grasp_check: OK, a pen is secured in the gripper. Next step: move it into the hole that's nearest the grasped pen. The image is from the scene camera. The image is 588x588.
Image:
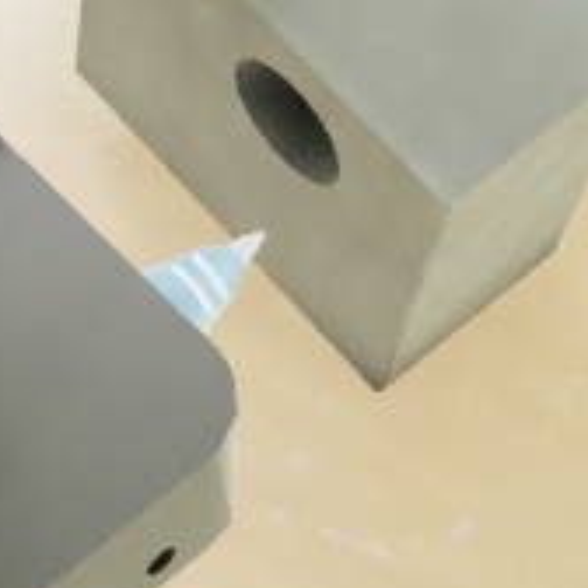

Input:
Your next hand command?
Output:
Shift the pen 7.5 mm up in the image and 2.8 mm toward the camera. Then push it straight in.
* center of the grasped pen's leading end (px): [262, 234]
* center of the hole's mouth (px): [286, 122]
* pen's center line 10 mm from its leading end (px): [189, 292]
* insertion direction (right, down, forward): [0.77, -0.58, 0.26]
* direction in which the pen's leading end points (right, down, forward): [0.77, -0.59, 0.25]
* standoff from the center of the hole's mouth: 8.5 mm
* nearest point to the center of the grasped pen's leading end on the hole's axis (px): [224, 170]
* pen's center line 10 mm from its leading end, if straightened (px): [188, 291]
